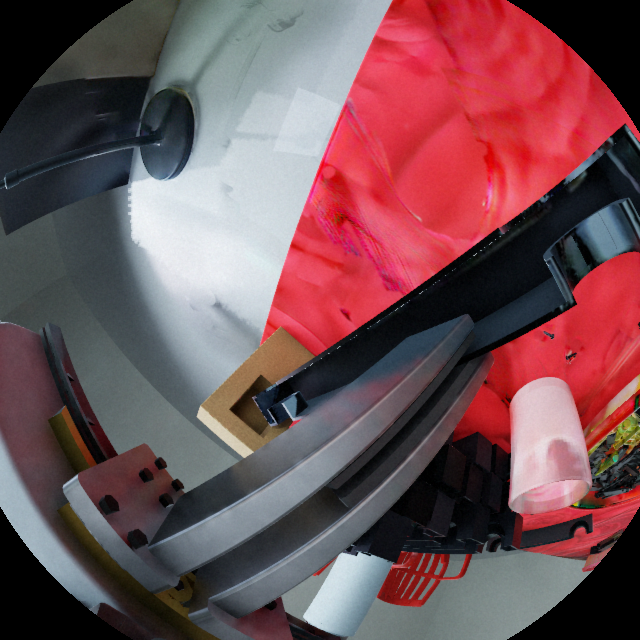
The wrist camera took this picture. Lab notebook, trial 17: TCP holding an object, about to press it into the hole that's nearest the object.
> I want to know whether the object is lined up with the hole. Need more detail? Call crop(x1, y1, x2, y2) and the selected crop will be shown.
crop(210, 270, 430, 490)
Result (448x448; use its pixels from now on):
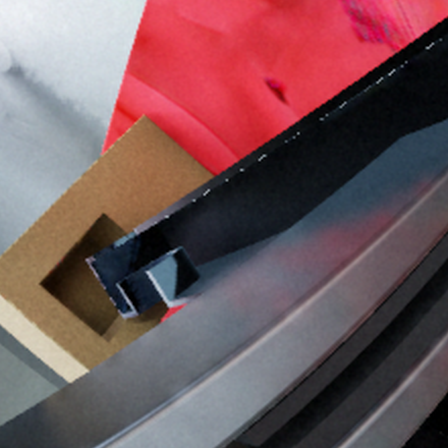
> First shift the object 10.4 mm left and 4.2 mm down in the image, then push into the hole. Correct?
Not yet. Tilt the object's back end 7.0° up in the image, pivoting on its leading end. Roll it 17.0° counterclockwise, as seen from its back end. Then make that move, and guide it straight in.
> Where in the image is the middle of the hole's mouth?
[105, 275]
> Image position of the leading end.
[139, 267]
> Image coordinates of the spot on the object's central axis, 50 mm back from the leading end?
[215, 231]
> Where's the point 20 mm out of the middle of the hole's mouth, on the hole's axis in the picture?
[126, 256]
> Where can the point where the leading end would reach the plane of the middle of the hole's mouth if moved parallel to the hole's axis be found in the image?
[136, 269]
